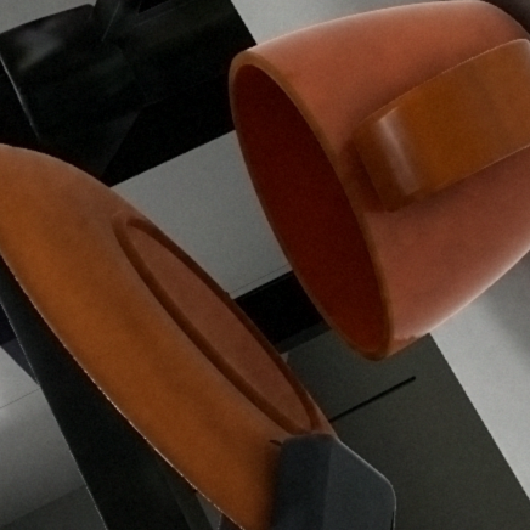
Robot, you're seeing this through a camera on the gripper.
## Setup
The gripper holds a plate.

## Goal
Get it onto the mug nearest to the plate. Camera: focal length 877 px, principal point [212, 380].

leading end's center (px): [226, 321]
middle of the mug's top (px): [302, 214]
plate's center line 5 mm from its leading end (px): [205, 340]
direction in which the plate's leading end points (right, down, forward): [0.73, -0.65, -0.21]
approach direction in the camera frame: [0.89, -0.45, 0.08]
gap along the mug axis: 20.9 mm
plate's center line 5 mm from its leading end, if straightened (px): [200, 334]
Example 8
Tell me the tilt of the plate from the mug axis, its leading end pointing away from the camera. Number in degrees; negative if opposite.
-15.5
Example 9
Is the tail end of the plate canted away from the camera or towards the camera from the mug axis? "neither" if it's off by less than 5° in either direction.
away
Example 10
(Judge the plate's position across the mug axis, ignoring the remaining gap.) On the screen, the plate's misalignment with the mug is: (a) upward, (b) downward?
(b) downward
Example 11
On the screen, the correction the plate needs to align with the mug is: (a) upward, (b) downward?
(a) upward
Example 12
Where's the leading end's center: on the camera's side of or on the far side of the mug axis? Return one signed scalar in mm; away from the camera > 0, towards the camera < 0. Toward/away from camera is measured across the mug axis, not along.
-3.0
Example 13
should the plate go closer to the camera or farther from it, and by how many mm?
farther from the camera, 3.0 mm
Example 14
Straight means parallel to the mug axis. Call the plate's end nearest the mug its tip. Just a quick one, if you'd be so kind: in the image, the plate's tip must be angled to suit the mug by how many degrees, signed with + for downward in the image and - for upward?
+16.1°
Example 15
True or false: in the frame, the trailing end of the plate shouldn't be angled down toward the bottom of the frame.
True
